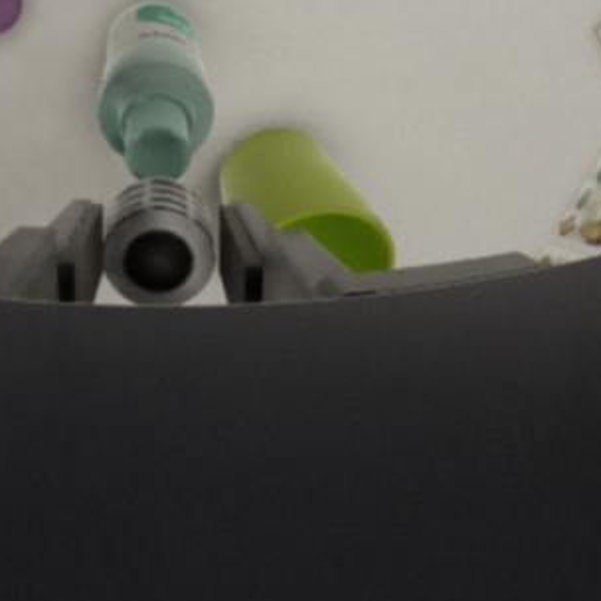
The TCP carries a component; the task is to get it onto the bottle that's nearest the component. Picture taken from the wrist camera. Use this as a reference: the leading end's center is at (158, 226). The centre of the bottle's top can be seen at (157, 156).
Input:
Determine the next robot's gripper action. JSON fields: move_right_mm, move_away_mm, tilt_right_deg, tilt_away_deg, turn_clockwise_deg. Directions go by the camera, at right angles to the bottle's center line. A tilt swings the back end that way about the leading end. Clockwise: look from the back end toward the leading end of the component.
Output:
{"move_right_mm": 0.6, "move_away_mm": -4.8, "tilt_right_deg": 1, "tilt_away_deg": 15, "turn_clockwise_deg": 0}

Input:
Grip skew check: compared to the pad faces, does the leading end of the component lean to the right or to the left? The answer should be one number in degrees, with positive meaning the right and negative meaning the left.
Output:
-1

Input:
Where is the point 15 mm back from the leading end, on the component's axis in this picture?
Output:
(158, 248)

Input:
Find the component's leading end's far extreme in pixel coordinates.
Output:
(160, 273)

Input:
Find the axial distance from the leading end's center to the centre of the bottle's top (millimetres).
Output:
29.7 mm

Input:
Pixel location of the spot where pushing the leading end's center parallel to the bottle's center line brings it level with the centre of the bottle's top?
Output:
(156, 170)
